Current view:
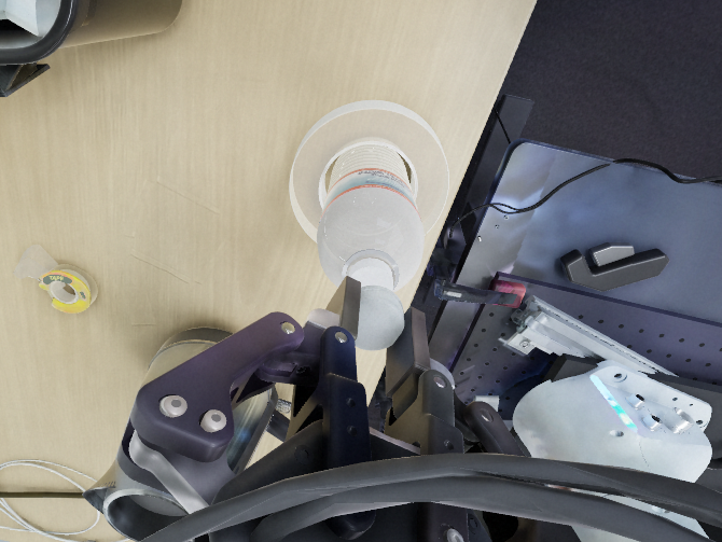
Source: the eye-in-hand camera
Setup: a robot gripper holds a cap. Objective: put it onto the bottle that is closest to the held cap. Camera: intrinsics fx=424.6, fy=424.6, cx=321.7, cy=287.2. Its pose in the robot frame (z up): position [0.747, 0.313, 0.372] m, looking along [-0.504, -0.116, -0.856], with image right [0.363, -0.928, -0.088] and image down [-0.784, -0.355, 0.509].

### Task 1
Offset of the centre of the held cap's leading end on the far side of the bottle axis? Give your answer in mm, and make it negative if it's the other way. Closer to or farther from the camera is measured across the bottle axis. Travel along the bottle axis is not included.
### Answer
2.1
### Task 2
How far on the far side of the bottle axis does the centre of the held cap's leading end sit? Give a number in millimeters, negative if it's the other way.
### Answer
2.1
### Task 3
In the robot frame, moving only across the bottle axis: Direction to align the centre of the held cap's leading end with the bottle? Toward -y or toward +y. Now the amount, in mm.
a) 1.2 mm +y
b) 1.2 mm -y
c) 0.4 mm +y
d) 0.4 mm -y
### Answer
a
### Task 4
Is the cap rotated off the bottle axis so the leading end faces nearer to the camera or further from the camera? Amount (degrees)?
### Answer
further, 3°
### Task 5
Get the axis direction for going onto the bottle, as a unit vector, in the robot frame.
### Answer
[0.00, 0.00, -1.00]
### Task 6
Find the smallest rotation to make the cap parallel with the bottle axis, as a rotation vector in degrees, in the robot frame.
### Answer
[0, -3, 0]
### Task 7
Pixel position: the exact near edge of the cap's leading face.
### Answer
(371, 284)
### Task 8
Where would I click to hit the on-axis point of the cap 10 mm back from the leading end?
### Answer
(372, 324)
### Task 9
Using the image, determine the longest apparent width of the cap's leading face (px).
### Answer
63 px
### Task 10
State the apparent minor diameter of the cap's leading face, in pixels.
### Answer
53 px
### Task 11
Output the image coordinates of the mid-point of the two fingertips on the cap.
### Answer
(373, 311)
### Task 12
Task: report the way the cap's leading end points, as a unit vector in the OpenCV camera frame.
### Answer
[0.07, -0.46, 0.88]
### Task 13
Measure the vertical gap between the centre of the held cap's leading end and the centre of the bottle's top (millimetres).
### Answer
19.5 mm
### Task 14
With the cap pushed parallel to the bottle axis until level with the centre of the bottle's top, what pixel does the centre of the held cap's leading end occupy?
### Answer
(371, 290)
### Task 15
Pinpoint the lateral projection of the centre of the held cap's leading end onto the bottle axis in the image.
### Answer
(371, 308)
